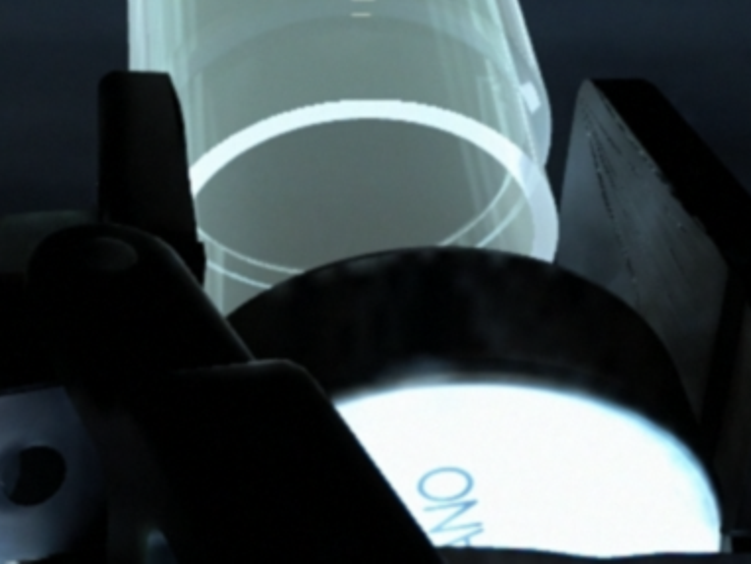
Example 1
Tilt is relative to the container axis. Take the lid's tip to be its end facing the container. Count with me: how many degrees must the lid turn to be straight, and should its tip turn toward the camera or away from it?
2 degrees, toward the camera.
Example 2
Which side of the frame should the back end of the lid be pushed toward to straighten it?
Left
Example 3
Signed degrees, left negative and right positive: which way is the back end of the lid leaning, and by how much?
+2°
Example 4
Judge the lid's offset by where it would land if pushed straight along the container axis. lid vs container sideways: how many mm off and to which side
2.9 mm, right
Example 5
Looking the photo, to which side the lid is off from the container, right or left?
Right
